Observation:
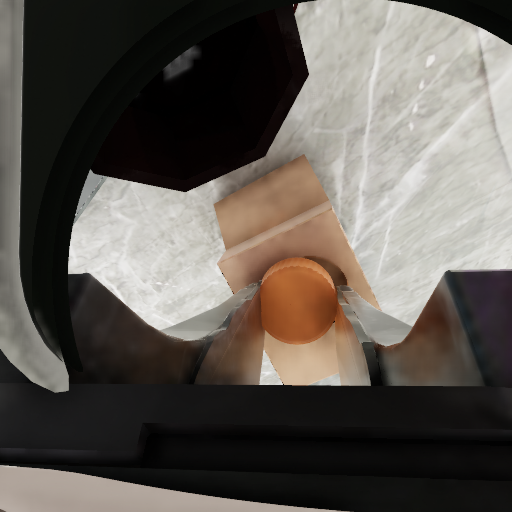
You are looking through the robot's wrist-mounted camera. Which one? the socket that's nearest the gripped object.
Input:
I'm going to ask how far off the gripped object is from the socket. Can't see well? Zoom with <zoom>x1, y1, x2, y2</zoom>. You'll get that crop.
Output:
<zoom>210, 220, 380, 390</zoom>
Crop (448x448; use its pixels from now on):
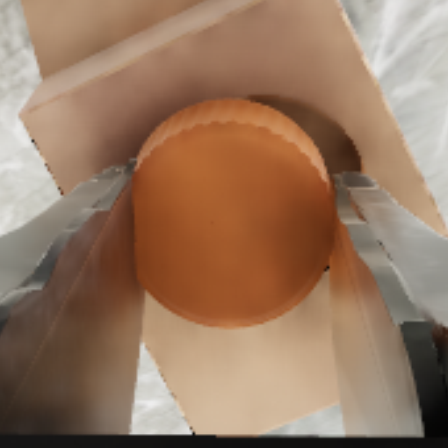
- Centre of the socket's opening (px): [263, 194]
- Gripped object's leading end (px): [228, 197]
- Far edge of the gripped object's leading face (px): [228, 293]
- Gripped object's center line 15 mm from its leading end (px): [226, 227]
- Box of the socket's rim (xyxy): [160, 95, 367, 289]
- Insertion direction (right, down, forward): [0.11, -0.26, 0.96]
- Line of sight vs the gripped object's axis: 15 deg
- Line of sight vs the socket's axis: 20 deg
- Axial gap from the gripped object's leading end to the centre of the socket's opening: 1.6 mm
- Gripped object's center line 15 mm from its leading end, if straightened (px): [226, 238]
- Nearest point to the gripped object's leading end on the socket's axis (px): [263, 198]
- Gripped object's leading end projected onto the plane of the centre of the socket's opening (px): [228, 193]

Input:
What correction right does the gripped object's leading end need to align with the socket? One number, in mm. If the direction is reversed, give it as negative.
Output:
4.8

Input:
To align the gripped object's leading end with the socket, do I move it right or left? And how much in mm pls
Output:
Right, 4.8 mm

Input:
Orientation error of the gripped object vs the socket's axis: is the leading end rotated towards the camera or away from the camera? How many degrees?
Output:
Away, 5 deg

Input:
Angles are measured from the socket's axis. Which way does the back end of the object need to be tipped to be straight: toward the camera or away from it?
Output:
The back end needs to be tipped away from the camera.
